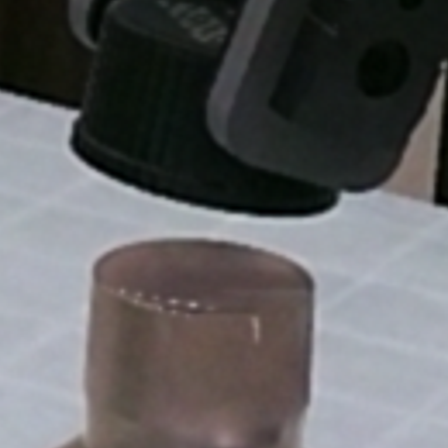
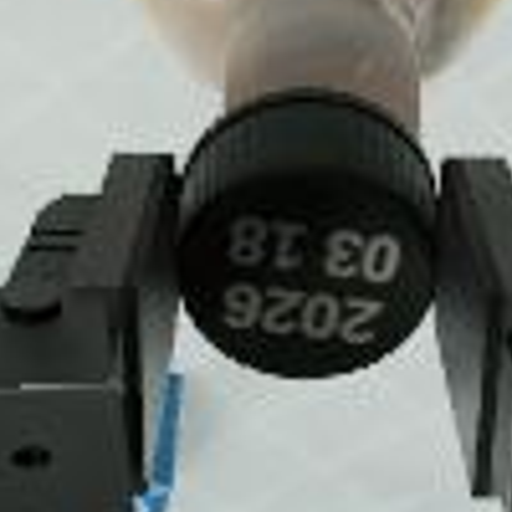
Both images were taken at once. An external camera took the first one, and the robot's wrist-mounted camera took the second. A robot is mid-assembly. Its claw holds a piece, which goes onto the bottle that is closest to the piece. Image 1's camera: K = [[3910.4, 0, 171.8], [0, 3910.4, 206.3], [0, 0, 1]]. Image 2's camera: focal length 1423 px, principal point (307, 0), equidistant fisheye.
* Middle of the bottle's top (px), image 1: (203, 277)
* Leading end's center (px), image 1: (203, 172)
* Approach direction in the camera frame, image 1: [-0.07, 0.94, 0.34]
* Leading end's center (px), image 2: (307, 201)
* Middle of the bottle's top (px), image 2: (322, 138)
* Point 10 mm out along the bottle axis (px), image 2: (323, 191)
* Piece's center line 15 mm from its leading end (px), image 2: (307, 274)
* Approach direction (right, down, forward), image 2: [-0.01, -0.55, 0.84]
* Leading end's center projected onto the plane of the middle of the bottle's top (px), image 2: (306, 138)
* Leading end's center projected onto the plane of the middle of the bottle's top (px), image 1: (196, 271)
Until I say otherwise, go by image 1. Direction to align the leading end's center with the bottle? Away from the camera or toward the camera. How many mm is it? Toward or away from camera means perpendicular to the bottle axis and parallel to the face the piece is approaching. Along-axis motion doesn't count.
Toward, 1.7 mm
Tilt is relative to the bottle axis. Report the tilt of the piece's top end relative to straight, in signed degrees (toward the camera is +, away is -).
-5°
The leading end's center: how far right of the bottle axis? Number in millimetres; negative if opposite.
-0.9
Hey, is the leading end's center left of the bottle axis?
Yes
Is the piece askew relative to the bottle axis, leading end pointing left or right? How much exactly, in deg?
Left, 8 degrees
